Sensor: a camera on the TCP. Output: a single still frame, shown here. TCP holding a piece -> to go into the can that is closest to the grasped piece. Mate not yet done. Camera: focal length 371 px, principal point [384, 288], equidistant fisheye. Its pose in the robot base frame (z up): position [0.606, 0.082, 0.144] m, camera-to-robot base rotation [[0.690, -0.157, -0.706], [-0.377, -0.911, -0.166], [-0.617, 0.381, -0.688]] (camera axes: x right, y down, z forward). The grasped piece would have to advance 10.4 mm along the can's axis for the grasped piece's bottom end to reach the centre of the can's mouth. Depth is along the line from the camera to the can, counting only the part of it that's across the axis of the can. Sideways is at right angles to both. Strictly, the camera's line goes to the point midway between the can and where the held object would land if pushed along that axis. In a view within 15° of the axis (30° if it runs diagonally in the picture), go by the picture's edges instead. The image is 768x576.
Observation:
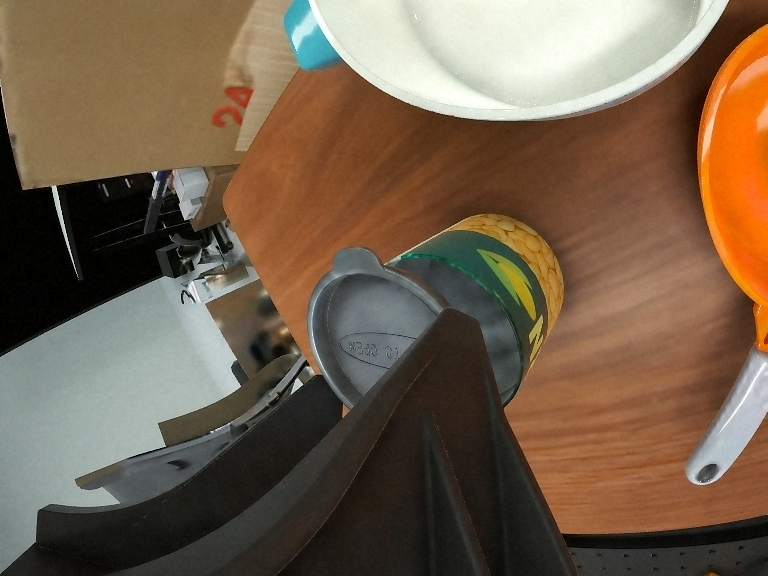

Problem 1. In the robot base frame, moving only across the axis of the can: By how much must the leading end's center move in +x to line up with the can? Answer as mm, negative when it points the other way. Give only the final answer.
7.9
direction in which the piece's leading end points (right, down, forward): [0.58, -0.35, 0.74]
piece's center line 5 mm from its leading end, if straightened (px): [385, 358]
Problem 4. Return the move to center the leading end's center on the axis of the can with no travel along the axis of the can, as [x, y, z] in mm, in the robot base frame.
[7.9, -4.1, 0.0]
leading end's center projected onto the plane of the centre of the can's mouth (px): [412, 336]
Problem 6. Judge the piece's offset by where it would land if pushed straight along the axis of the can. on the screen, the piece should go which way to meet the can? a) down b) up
a
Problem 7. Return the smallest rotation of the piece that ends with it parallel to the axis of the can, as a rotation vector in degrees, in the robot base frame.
[1, -4, 0]
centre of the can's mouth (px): [434, 345]
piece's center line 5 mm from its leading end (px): [386, 358]
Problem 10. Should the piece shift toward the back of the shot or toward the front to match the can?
Toward the front
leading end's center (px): [395, 350]
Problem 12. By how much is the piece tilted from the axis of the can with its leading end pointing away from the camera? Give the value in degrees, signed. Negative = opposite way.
4
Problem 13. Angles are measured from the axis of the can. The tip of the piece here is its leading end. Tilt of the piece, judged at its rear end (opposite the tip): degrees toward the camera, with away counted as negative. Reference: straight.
4°
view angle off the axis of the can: 46 degrees
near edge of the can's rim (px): [492, 294]
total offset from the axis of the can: 8.9 mm
